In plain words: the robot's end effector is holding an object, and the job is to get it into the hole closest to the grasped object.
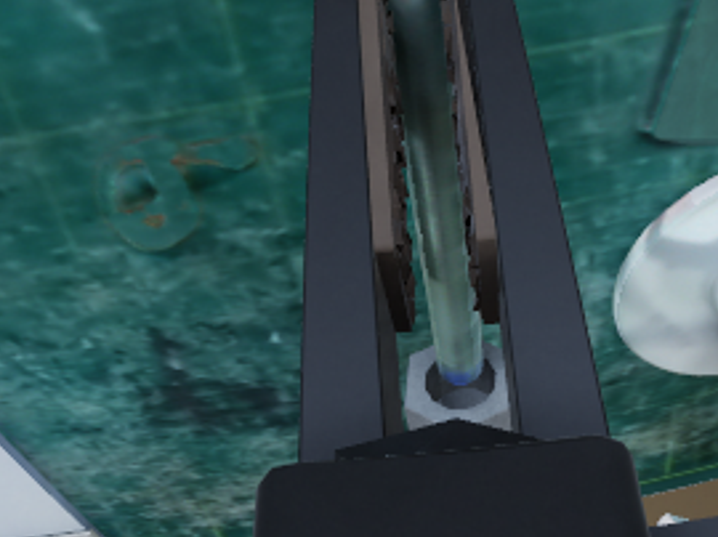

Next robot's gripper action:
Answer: Tilt the object's back end 11 degrees to the far side, pivoting on its leading end. Shift the object 0.0025 m to the near side. Then guide it straight in.
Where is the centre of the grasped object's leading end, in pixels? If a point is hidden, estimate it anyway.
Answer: (460, 367)
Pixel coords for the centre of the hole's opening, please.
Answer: (460, 380)
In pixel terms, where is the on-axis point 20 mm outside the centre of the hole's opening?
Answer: (452, 324)
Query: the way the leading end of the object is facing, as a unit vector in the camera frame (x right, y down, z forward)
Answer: [0.08, 0.67, 0.74]
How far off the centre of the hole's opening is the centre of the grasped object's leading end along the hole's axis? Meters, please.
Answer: 0.0012 m
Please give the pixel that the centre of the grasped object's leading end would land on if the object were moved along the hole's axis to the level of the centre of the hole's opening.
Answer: (461, 370)
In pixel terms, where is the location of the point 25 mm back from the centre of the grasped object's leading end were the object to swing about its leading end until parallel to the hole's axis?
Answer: (451, 295)
